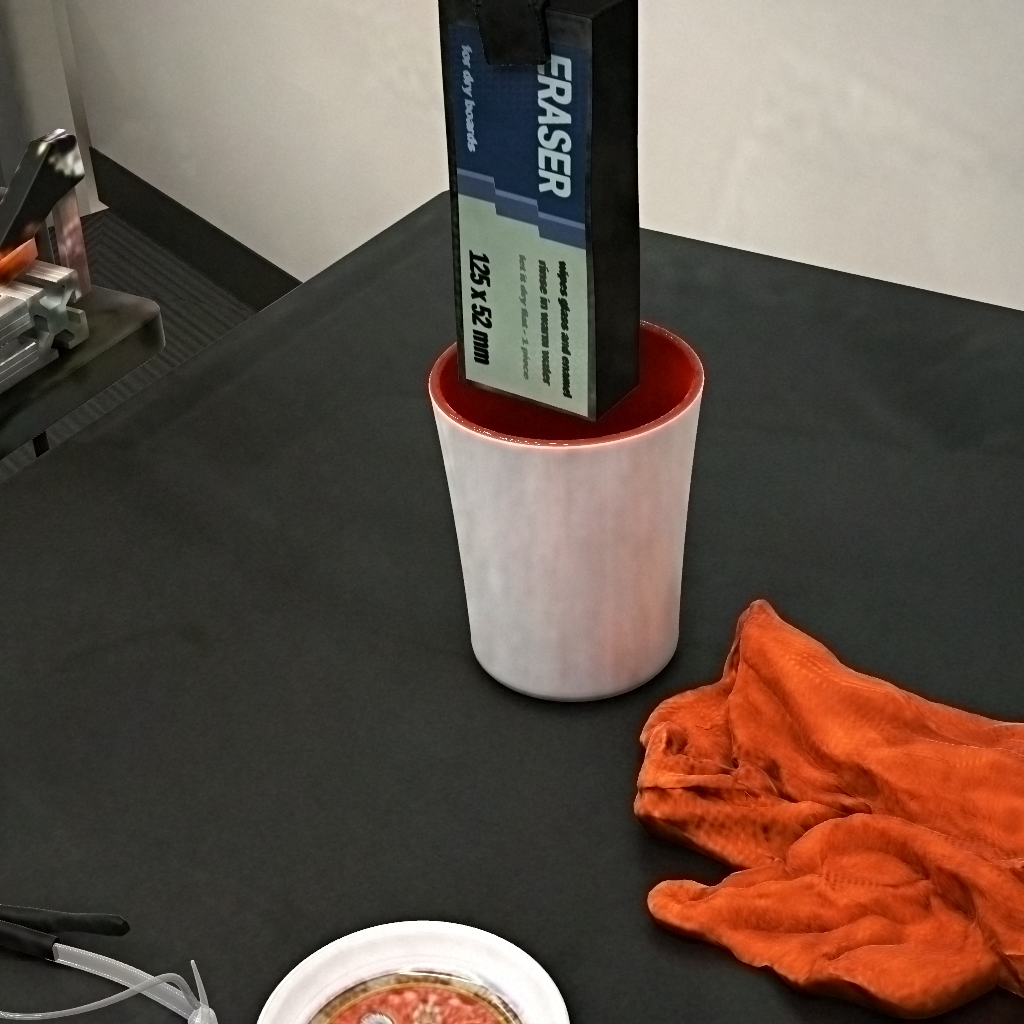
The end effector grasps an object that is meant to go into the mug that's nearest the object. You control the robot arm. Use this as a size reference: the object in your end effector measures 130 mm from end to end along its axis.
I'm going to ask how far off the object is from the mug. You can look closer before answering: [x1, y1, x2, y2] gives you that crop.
[240, 0, 820, 580]
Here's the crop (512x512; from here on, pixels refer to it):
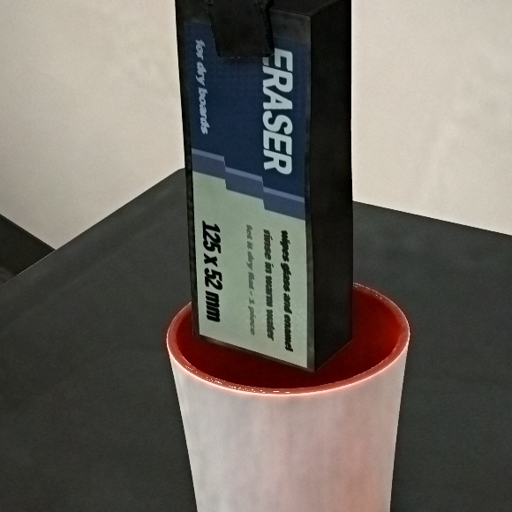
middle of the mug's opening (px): (287, 329)
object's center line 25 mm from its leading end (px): (269, 277)
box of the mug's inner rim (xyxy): [175, 277, 400, 387]
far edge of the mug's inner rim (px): (285, 277)
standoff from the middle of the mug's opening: 3.1 mm
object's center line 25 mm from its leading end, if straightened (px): (269, 277)
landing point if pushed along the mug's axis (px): (272, 345)
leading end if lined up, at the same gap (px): (287, 322)

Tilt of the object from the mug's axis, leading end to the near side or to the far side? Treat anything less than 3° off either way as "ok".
ok

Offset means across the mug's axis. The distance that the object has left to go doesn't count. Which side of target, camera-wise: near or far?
Near.

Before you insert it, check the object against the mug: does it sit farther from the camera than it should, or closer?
Closer

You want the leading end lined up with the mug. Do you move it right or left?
right

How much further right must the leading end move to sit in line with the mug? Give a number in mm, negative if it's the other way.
5.9

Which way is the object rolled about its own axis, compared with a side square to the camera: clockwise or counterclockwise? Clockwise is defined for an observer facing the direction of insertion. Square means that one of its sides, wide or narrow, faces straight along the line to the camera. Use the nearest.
clockwise
